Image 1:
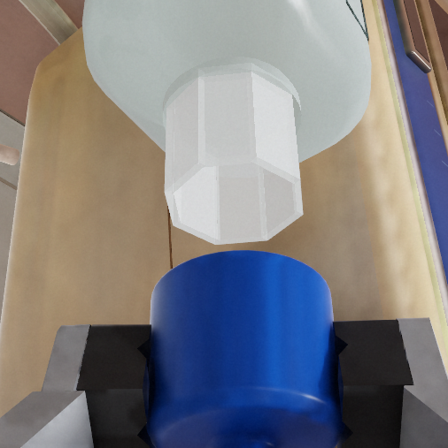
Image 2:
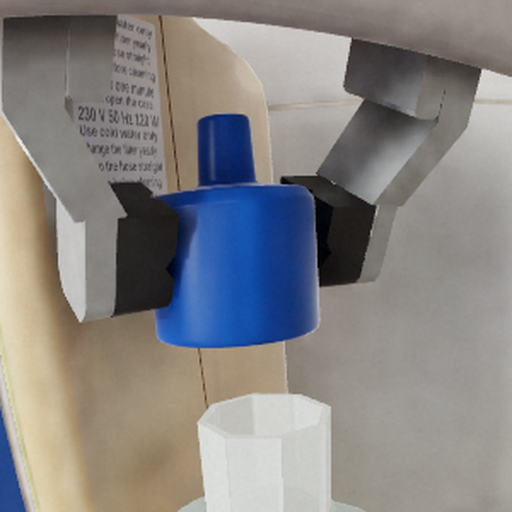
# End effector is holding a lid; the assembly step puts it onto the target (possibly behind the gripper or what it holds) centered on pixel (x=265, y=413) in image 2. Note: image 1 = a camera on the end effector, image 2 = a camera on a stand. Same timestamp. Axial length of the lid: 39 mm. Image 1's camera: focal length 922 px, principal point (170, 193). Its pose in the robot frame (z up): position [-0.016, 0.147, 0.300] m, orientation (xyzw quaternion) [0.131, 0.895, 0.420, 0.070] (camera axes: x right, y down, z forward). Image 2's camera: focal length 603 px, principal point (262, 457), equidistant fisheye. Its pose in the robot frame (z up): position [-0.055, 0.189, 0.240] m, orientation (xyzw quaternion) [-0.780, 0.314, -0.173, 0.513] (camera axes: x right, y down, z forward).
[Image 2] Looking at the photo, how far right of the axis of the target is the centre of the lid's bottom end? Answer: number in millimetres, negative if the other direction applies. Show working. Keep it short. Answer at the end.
Leading end at (238, 330), target at (265, 413)
Gap along the axis ≈ 13.7 mm
Pushed straight on, it lands at (243, 402)
Its miss has a component of 21.4 px left
Scale that way ≈ 5.56 px/mm
Offset = 21.4 / 5.56 = 3.8 mm
Answer: -3.8

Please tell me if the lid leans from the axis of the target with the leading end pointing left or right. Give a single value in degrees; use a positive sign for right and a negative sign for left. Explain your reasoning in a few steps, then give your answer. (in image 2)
Leading end at (238, 330)
30 mm back along its center line: (225, 161)
If it were straight, that would be at (227, 161)
The difference has a component of 1.7 px left
At about 5.92 px/mm, that's 1.7 / 5.92 = 0.3 mm
Its tail end leans asin(0.3 / 30) = 1° that way, so its leading end points right
Answer: 1

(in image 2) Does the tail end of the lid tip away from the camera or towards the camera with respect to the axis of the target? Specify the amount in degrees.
1° away

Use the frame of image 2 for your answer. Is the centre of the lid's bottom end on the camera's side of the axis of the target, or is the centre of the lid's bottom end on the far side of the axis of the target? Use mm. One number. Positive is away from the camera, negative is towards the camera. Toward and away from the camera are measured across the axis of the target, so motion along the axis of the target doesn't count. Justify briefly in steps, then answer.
Image 2: leading end at (238, 330), target at (265, 413)
Image 1: leading end at (240, 298), target at (234, 203)
Let g be the gap along the axis, d the offset away from image 2's camera, and s the offset to the right in image 2
s ≈ -3.9 mm
In image 2 it looks 15.1 mm out along the axis: 0.94 g + 0.35 d + 0.01 s = 15.1
In image 1 it looks 0.4 mm across the axis (right is positive): -0.46 d - 0.89 s = 0.4
Solving: g = 13.6 mm, d = 6.7 mm
Answer: 6.7
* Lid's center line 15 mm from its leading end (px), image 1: (243, 382)
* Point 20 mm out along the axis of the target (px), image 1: (238, 305)
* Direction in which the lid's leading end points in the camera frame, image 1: [0.02, -0.79, 0.62]
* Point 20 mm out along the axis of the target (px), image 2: (259, 300)
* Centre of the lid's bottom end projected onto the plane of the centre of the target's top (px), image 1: (237, 231)

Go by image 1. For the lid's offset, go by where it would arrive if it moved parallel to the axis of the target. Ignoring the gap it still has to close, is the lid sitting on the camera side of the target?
No

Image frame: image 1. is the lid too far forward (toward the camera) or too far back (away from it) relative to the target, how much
too far back, 7.7 mm

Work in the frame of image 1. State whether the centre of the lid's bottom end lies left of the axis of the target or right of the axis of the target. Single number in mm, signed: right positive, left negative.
0.4
